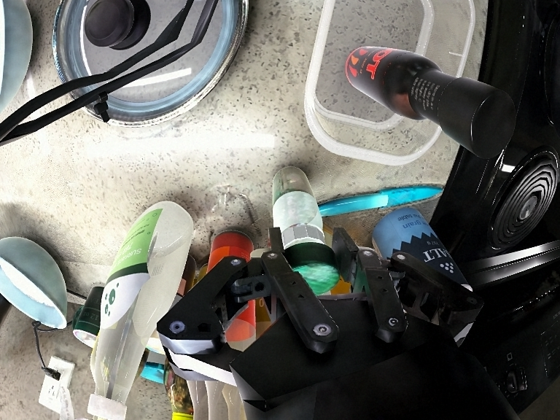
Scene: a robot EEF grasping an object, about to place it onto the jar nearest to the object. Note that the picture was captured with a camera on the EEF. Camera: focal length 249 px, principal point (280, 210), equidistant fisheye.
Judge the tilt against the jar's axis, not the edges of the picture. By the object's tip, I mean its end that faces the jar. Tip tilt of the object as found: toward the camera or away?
As found, the tip is tilted 4° toward the camera.

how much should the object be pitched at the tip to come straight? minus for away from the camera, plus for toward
-4°

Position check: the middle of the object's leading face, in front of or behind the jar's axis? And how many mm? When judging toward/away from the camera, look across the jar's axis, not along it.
8 mm in front

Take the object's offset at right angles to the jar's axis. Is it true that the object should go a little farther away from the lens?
Yes

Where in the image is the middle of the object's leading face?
(306, 261)

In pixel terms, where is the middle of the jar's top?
(303, 254)

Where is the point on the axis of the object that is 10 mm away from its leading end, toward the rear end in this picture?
(308, 273)

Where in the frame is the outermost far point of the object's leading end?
(309, 277)

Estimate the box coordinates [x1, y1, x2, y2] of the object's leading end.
[275, 241, 335, 278]

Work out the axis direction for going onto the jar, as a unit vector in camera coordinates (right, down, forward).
[-0.07, -0.60, 0.80]

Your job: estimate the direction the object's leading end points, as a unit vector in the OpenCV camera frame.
[-0.07, -0.65, 0.76]

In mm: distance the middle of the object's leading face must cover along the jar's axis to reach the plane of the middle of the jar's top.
14 mm

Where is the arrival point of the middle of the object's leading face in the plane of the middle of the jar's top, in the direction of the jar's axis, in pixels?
(303, 247)

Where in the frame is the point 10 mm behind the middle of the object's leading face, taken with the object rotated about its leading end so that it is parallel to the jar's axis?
(308, 272)

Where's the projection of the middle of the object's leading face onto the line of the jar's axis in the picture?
(306, 268)
